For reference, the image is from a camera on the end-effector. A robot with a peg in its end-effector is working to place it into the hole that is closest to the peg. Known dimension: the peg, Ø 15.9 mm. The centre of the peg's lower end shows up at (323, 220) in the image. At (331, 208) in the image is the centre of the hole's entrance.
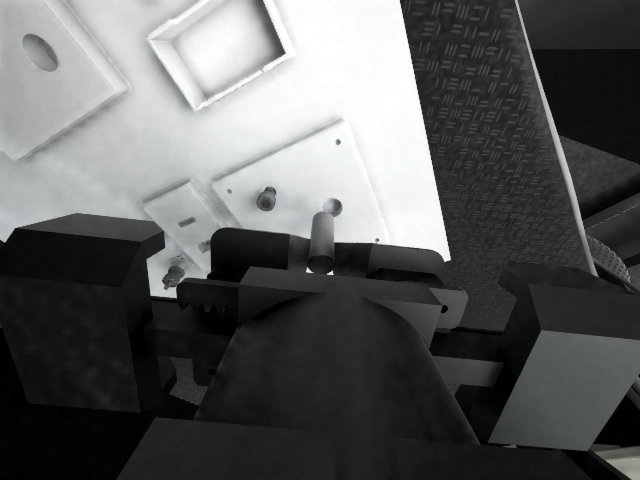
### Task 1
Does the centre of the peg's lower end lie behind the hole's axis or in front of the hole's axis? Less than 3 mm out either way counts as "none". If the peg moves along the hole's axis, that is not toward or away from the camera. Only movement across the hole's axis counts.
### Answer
none
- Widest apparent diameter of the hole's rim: 22 px
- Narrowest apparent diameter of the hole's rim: 19 px
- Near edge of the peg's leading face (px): (323, 211)
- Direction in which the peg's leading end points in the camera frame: [0.04, -0.60, 0.80]
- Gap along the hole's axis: 18.5 mm
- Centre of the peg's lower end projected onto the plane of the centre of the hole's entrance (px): (323, 207)
